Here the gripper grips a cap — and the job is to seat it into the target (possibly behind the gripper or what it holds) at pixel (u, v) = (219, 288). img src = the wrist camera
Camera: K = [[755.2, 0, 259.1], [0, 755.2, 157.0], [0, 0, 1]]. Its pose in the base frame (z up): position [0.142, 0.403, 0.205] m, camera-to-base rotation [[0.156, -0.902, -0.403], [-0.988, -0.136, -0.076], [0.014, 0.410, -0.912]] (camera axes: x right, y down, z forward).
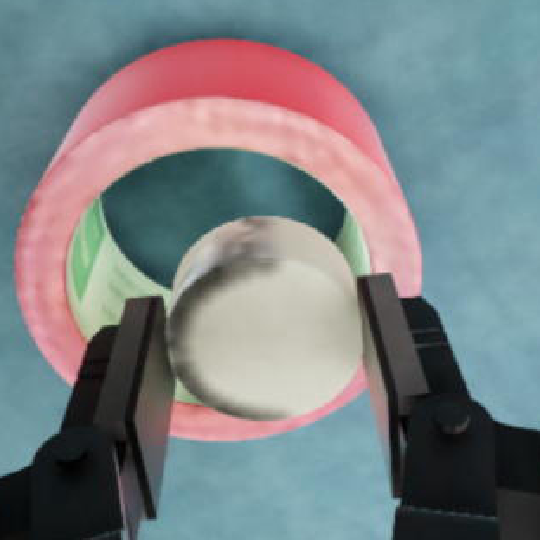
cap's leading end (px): [263, 294]
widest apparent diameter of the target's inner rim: 310 px
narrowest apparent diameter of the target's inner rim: 259 px
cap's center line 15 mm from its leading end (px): [264, 335]
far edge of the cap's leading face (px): [261, 368]
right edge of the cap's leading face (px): [354, 296]
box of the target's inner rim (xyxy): [64, 147, 373, 408]
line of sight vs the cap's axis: 33.6 deg
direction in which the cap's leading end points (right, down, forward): [-0.01, -0.39, 0.92]
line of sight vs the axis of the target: 34.1 deg
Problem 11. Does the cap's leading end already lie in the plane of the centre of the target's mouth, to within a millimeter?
no
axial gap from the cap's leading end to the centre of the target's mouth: 14.5 mm
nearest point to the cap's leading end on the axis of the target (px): [217, 324]
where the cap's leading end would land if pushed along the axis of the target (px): [262, 260]
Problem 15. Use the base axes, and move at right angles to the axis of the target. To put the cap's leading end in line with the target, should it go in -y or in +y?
+y
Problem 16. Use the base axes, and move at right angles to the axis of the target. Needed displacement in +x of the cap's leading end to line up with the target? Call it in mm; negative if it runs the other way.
-9.6
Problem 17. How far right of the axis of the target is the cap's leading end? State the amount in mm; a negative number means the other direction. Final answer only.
10.4
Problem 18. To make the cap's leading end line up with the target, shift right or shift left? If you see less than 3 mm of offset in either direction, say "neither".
left
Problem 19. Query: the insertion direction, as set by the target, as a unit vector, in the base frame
[0.00, 0.00, -1.00]
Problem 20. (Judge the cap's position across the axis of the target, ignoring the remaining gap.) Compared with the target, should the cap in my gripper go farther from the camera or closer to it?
It should go farther from the camera.
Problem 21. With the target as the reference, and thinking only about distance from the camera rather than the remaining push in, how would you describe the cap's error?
Closer to the camera than the target
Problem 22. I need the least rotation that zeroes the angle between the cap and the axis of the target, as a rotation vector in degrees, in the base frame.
[0, -1, 0]
